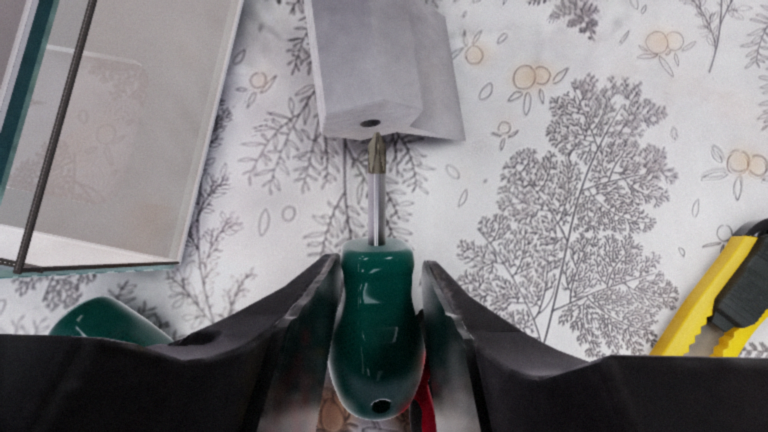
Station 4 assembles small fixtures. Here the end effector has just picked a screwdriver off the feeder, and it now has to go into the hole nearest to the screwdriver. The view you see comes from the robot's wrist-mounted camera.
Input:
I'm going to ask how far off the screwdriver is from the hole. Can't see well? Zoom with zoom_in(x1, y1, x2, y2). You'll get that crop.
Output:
zoom_in(310, 90, 450, 230)
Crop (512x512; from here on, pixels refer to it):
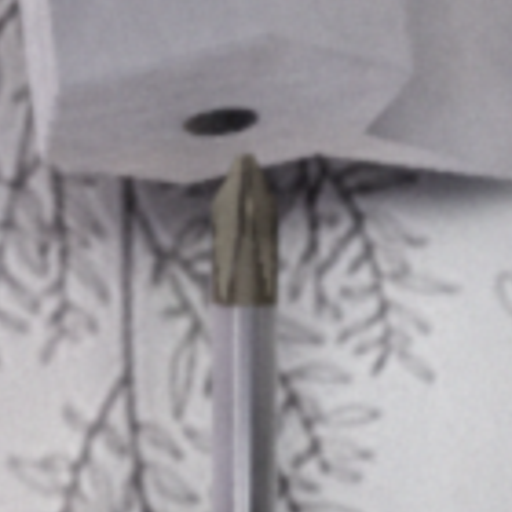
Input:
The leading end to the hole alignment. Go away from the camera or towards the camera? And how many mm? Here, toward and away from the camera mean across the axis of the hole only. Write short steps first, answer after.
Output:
Leading end at [245, 154], hole at [220, 122]
Gap along the axis ≈ 4.4 mm
Pushed straight in, it lands at [238, 107]
Its miss has a component of 12.4 px towards the camera
Scale that way ≈ 3.77 px/mm
Offset = 12.4 / 3.77 = 3.3 mm
So: away, 3.3 mm
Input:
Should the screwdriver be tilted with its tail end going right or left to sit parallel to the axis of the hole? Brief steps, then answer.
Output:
Leading end at [245, 154]
20 mm back along its center line: [244, 376]
If it were straight, that would be at [276, 373]
The difference has a component of 32.8 px left
At about 11.12 px/mm, that's 32.8 / 11.12 = 2.9 mm
Its tail end leans asin(2.9 / 20) = 8° that way, so its leading end points right
So: right
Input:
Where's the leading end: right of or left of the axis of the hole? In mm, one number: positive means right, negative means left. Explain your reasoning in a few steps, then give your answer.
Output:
Leading end at [245, 154], hole at [220, 122]
Gap along the axis ≈ 4.4 mm
Pushed straight in, it lands at [238, 107]
Its miss has a component of 19.5 px right
Scale that way ≈ 11.0 px/mm
Offset = 19.5 / 11.0 = 1.8 mm
So: 1.8
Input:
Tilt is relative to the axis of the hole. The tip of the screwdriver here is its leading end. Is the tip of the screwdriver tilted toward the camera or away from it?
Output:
toward
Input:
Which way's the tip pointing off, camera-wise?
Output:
Toward the camera.
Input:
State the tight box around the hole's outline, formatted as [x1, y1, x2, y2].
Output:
[182, 108, 259, 135]
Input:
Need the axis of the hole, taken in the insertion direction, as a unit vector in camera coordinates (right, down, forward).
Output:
[-0.14, -0.98, 0.11]
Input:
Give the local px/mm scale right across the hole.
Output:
10.9
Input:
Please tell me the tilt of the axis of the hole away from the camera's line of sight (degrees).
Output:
71°
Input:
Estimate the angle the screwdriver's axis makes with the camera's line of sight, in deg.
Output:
88°
